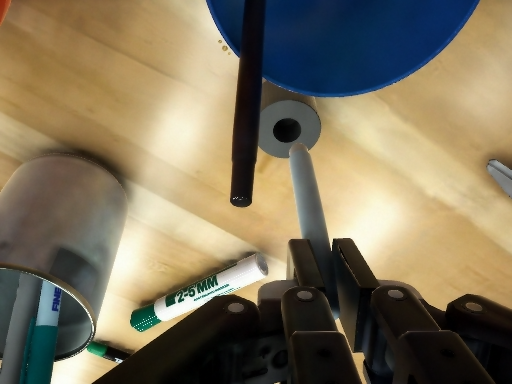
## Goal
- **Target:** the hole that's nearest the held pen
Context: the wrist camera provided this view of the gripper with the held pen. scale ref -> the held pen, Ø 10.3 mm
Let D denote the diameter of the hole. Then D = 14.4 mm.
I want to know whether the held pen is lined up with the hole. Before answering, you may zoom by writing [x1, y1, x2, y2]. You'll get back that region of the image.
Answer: [220, 80, 340, 200]
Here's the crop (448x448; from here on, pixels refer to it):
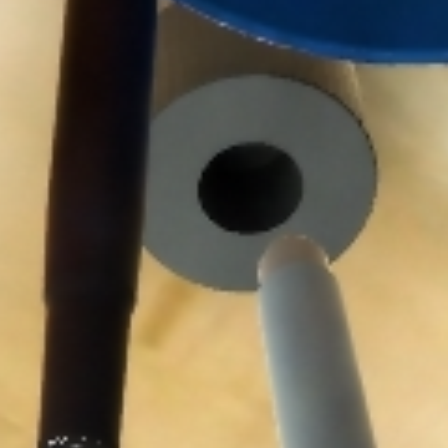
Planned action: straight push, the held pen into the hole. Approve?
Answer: Not yet. Move the held pen 4 mm left and 2 mm to the far side. Then guide it straight in.
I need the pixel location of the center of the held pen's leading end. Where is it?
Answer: (286, 233)
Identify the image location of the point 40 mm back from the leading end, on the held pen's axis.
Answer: (323, 425)
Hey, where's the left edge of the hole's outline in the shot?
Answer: (198, 197)
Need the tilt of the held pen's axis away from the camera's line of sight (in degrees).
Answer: 33 degrees
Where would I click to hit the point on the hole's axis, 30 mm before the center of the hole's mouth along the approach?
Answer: (266, 315)
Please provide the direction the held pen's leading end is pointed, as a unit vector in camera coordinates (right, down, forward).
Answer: [-0.03, -0.61, 0.79]
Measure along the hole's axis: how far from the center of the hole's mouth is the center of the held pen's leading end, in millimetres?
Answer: 16 mm
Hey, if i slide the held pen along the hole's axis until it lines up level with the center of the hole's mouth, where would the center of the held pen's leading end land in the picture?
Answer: (277, 171)
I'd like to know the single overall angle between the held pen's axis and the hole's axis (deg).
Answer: 1 degree
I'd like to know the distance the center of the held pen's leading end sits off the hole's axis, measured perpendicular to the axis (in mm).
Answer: 4 mm
